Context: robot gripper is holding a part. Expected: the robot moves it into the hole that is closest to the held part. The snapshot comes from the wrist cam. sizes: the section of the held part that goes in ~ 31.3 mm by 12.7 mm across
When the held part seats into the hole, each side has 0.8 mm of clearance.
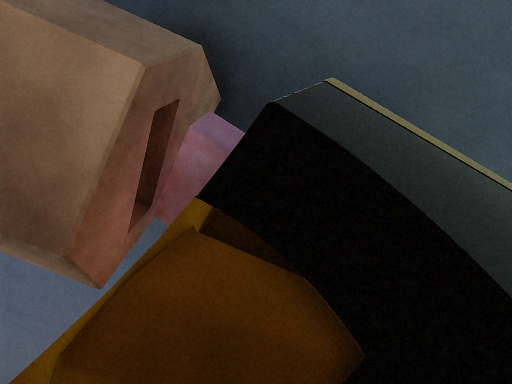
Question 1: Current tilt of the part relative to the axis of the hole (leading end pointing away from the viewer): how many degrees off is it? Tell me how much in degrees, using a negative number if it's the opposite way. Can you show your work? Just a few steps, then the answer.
If it were straight, the part would be seen about 80° from end-on
It's seen about 78° from end-on
Its back end leans 80 - 78 = 2° toward the viewer, so its leading end points away from the viewer
Final answer: 2
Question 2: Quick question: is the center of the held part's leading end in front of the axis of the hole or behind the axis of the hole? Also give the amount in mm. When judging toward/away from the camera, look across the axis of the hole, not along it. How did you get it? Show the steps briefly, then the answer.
Leading end at (178, 165), hole at (152, 168)
Gap along the axis ≈ 3.9 mm
Pushed straight in, it lands at (163, 159)
Its miss has a component of 6.1 px away from the viewer
Scale that way ≈ 1.04 px/mm
Offset = 6.1 / 1.04 = 5.9 mm
Final answer: Behind, 5.9 mm
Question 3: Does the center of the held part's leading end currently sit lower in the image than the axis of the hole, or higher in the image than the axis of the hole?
Higher
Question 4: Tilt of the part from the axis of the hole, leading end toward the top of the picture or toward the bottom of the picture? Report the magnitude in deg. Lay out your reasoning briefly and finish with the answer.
Leading end at (178, 165)
10 mm back along its center line: (212, 187)
If it were straight, that would be at (215, 181)
The difference has a component of 6.9 px toward the bottom of the picture
At about 4.02 px/mm, that's 6.9 / 4.02 = 1.7 mm
Its back end leans asin(1.7 / 10) = 10° that way, so its leading end points toward the top of the picture
Final answer: Up, 10°
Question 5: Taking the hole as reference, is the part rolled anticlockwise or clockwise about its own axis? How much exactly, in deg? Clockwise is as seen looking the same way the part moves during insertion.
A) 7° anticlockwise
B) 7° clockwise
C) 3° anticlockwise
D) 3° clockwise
A
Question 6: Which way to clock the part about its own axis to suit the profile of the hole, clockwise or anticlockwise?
Clockwise
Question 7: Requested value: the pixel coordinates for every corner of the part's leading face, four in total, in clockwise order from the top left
(185, 125), (211, 106), (172, 193), (148, 218)
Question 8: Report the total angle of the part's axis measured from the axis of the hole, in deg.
10°
